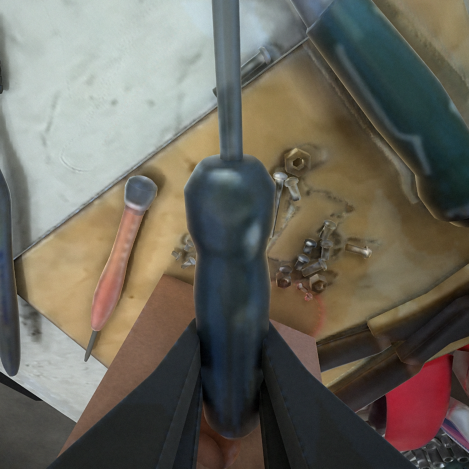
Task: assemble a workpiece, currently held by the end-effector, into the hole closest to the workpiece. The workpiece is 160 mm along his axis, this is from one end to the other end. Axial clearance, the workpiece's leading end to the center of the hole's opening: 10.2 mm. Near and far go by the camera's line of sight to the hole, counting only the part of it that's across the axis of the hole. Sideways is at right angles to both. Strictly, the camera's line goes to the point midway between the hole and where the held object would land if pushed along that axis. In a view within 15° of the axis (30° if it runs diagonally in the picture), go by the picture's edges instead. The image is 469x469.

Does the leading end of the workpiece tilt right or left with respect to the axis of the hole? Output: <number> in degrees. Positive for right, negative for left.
22
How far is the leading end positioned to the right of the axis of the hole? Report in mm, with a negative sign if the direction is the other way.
3.1
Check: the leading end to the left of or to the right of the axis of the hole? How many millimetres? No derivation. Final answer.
Right, 3.1 mm
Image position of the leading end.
(234, 420)
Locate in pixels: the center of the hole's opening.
(213, 435)
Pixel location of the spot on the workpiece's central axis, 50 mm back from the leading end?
(232, 294)
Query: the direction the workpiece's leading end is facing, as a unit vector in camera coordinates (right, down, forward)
[0.01, 0.90, 0.44]
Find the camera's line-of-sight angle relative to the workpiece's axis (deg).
36°
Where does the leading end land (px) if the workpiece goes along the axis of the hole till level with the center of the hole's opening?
(222, 438)
